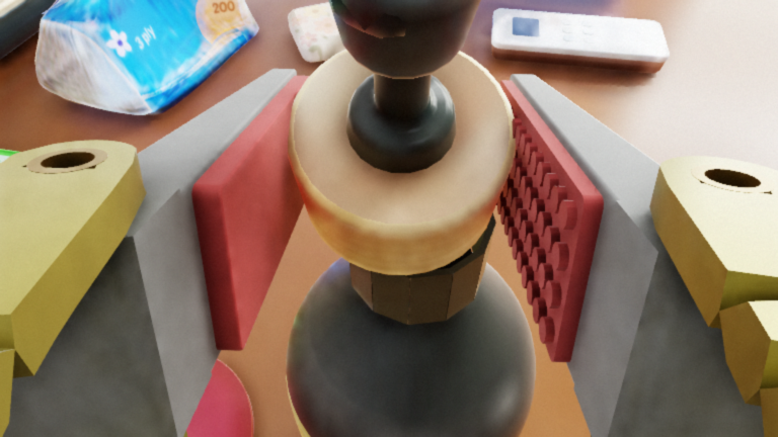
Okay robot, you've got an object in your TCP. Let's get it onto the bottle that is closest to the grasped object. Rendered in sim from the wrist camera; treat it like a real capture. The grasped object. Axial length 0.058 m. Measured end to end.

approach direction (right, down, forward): [0.00, 0.64, 0.77]
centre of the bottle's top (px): (418, 214)
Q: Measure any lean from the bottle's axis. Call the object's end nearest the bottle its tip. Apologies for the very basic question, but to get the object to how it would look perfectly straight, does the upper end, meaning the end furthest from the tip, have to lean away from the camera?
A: Yes
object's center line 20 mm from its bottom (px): (401, 131)
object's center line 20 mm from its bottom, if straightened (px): (401, 105)
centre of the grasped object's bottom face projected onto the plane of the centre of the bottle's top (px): (399, 214)
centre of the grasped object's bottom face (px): (399, 186)
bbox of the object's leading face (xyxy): [306, 107, 494, 277]
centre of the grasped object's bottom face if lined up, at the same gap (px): (420, 187)
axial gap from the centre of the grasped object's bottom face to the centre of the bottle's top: 8.4 mm
